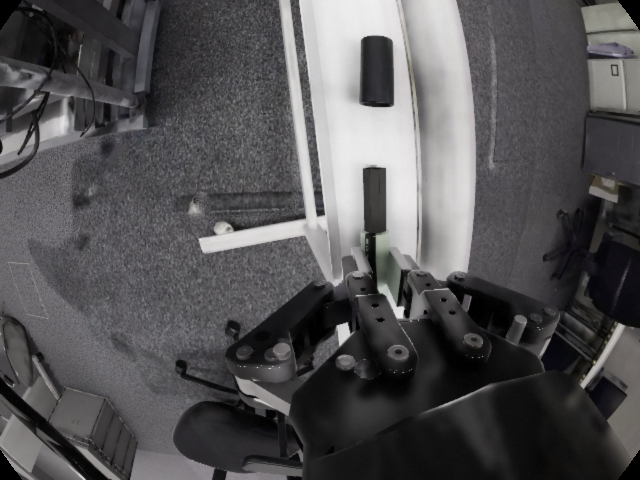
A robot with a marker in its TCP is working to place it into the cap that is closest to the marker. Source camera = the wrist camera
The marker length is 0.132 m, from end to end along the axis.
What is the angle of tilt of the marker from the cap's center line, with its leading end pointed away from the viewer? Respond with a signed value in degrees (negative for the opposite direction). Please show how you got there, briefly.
If it were straight, the marker would be seen about 94° from end-on
It's seen about 94° from end-on
Its back end leans 94 - 94 = 0°
Final answer: 0
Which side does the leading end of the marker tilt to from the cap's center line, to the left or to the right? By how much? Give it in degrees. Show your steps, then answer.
Leading end at [374, 168]
50 mm back along its center line: [375, 251]
If it were straight, that would be at [368, 251]
The difference has a component of 6.9 px to the right
At about 1.64 px/mm, that's 6.9 / 1.64 = 4.2 mm
Its back end leans asin(4.2 / 50) = 5° that way, so its leading end points to the left
Final answer: Left, 5°
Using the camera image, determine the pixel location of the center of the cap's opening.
[376, 104]
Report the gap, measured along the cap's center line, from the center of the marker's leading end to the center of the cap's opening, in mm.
35.5 mm
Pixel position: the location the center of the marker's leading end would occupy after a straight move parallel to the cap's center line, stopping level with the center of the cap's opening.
[376, 105]
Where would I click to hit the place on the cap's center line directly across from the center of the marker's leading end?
[374, 168]
